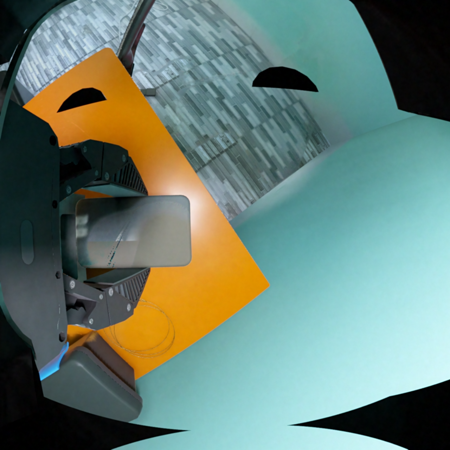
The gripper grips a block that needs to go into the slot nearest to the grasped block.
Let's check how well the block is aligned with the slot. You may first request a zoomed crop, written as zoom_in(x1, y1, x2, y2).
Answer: zoom_in(10, 120, 230, 340)
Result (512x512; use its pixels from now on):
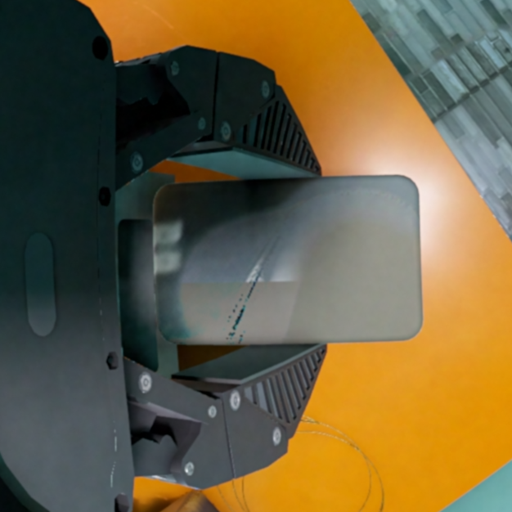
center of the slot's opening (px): (137, 300)
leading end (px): (161, 263)
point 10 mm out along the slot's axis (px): (154, 302)
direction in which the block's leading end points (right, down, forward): [-0.98, 0.03, -0.19]
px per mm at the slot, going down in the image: 2.5
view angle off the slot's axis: 47 degrees
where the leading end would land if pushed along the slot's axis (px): (137, 262)
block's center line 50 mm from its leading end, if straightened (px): (265, 270)
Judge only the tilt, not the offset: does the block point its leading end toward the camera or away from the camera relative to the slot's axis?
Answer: toward
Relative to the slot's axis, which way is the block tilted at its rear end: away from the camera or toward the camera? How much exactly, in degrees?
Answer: away, 15 degrees
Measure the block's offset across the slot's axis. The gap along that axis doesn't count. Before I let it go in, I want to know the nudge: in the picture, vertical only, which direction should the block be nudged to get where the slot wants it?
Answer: Down
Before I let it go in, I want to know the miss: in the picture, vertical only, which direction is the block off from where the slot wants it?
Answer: Up
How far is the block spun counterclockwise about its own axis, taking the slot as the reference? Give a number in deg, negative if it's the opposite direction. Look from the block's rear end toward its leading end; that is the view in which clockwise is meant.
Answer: -3
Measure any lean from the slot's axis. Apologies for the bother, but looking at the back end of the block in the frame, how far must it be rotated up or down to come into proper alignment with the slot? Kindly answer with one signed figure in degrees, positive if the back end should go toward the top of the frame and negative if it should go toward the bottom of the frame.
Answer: -5°
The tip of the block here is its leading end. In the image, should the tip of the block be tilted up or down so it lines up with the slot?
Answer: up
